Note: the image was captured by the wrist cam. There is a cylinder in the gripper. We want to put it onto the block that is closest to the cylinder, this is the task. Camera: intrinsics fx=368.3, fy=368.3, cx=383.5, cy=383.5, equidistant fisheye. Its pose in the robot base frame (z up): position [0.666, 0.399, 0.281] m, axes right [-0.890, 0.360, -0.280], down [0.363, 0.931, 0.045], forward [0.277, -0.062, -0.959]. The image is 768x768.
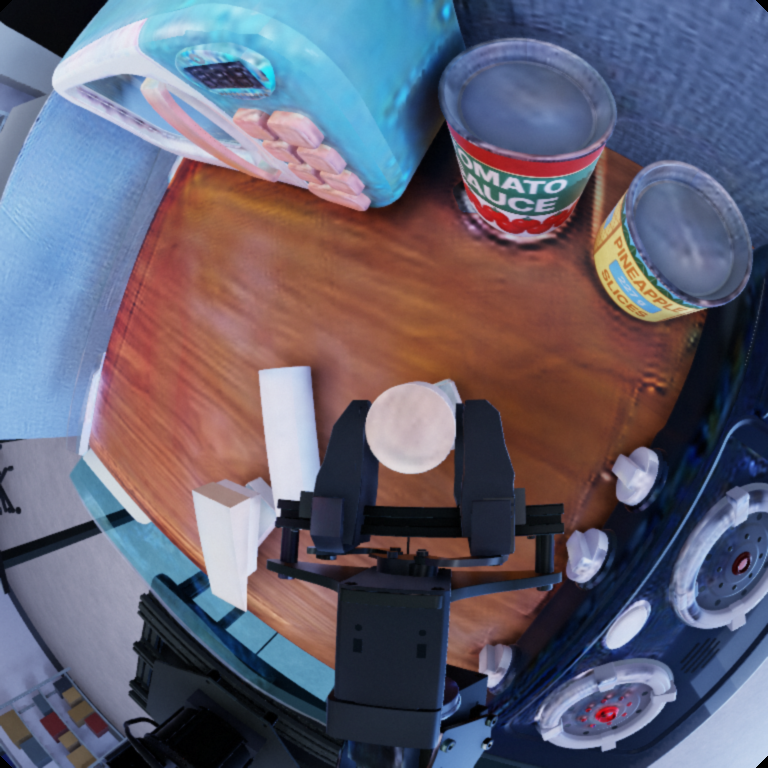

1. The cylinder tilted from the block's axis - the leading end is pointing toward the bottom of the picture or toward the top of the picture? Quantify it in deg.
down, 0.7 degrees
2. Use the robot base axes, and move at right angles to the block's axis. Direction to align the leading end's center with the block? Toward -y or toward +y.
+y
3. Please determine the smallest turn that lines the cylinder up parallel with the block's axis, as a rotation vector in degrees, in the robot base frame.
[2, 6, 0]
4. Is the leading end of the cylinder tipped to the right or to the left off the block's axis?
left
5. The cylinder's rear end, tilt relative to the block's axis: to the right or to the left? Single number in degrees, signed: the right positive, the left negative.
5.8
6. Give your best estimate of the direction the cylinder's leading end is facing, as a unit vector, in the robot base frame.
[0.10, -0.03, -0.99]
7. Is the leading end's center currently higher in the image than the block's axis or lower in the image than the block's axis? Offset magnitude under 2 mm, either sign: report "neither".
higher
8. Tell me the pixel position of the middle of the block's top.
(430, 423)
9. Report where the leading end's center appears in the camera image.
(418, 418)
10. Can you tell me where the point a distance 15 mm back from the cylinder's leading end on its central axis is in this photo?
(414, 423)
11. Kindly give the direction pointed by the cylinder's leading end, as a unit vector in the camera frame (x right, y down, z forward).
[0.18, -0.03, 0.98]
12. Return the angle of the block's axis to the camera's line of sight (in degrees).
12.6 degrees
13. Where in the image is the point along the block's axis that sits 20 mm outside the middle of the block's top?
(422, 431)
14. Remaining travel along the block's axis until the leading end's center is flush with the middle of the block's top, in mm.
Hard to tell when looking along the axis: probably 11 to 29 mm. A side view would help.
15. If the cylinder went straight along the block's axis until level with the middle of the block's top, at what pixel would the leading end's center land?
(425, 412)
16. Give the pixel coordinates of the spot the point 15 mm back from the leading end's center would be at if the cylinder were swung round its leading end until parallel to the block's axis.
(410, 424)
